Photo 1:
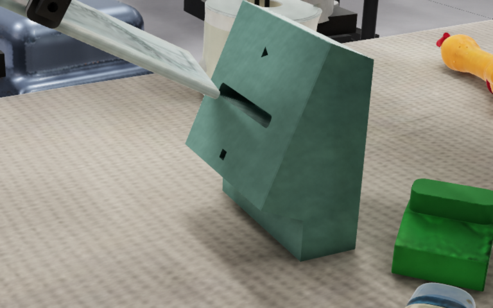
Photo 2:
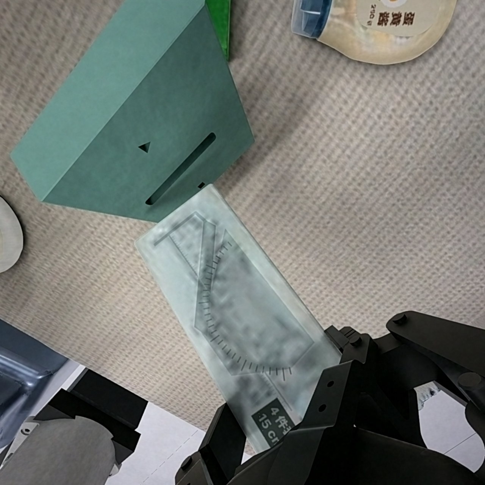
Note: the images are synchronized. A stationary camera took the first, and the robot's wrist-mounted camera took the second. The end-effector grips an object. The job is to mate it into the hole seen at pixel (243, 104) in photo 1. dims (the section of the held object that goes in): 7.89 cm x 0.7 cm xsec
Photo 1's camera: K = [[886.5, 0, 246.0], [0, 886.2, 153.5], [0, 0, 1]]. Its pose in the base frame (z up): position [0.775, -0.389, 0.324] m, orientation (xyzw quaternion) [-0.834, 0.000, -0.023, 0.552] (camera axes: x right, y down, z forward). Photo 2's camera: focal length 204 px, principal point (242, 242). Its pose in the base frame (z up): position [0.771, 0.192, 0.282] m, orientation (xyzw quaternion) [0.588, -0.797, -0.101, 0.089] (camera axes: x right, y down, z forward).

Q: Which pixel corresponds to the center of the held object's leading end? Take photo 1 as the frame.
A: (203, 75)
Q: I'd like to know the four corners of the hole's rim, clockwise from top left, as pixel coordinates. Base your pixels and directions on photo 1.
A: (222, 81), (272, 116), (267, 129), (217, 93)
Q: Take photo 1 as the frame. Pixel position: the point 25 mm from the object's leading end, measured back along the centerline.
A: (175, 62)
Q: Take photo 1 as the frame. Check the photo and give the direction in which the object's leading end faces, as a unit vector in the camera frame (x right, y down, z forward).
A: [0.79, 0.32, 0.52]
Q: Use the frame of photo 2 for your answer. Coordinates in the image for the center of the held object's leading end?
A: (173, 213)
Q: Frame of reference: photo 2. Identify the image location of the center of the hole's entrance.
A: (180, 170)
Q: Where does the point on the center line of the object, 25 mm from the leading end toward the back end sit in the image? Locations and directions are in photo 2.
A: (188, 237)
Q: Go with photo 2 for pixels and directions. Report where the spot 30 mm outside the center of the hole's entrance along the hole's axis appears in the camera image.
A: (201, 196)
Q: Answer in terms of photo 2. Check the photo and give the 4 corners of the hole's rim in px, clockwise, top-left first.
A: (212, 130), (217, 137), (151, 205), (143, 203)
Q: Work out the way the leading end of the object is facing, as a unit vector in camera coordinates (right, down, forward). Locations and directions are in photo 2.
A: [-0.57, -0.78, 0.25]
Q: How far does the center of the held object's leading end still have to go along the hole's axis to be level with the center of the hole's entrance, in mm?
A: 27.0 mm
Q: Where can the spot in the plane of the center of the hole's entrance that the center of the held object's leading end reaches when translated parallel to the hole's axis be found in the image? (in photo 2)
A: (154, 189)
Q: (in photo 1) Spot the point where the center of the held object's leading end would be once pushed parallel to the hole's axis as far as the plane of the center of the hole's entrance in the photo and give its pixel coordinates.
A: (232, 84)
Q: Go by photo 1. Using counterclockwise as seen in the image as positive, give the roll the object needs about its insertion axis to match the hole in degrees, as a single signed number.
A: 8
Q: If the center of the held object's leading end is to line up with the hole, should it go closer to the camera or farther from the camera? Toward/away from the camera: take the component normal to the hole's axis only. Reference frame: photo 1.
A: Closer
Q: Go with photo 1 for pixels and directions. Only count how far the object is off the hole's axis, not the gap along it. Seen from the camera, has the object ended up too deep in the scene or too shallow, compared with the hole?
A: Too deep
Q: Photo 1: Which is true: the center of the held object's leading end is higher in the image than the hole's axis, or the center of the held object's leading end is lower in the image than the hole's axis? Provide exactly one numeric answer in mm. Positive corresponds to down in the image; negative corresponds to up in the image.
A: -11.8
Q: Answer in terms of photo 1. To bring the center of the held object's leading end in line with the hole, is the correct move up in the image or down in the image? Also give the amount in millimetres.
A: 11.8 mm down
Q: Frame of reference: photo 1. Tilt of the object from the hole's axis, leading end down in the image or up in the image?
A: Down
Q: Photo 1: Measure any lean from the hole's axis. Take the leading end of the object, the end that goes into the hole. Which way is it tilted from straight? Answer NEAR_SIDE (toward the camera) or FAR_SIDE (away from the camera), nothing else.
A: NEAR_SIDE
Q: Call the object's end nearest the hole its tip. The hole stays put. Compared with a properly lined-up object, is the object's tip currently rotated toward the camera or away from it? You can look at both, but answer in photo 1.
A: The tip is rotated 2° toward the camera.
